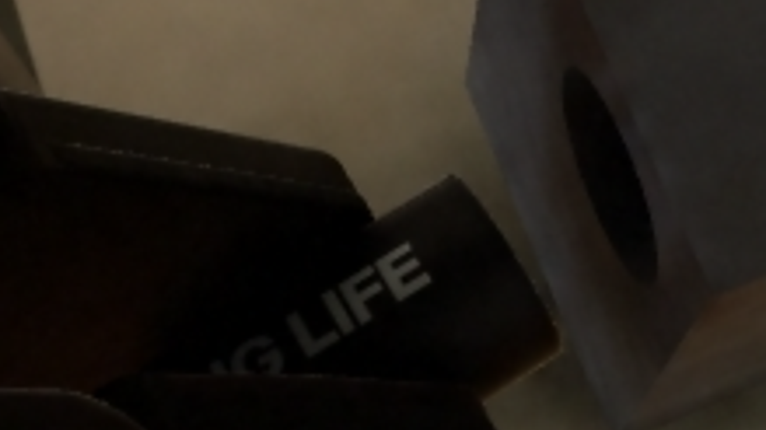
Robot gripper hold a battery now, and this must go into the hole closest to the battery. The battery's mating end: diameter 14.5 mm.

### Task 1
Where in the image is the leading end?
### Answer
(510, 258)
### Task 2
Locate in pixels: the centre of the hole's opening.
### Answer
(608, 176)
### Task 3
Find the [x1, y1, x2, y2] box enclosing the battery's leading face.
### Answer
[454, 169, 567, 349]
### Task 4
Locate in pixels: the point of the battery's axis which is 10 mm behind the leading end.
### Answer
(383, 341)
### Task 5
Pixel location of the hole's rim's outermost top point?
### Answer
(567, 67)
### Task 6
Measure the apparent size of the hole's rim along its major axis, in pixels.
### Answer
234
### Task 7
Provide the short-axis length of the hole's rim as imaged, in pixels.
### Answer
54
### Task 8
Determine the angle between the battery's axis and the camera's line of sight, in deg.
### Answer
86
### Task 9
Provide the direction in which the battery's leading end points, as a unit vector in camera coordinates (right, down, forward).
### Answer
[0.83, -0.51, 0.21]
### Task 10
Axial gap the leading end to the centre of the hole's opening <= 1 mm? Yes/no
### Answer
No
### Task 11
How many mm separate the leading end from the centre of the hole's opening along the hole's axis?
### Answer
7 mm
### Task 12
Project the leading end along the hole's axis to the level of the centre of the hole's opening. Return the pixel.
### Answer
(604, 222)
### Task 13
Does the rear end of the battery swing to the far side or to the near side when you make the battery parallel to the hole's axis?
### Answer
Near side
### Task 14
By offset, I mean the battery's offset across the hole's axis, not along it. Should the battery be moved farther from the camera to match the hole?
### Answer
No
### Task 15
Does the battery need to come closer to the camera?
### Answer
Yes.
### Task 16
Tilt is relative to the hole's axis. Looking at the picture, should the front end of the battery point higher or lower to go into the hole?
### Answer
lower
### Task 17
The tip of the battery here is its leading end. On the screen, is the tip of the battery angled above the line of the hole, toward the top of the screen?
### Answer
Yes
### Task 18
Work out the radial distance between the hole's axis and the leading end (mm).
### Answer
6
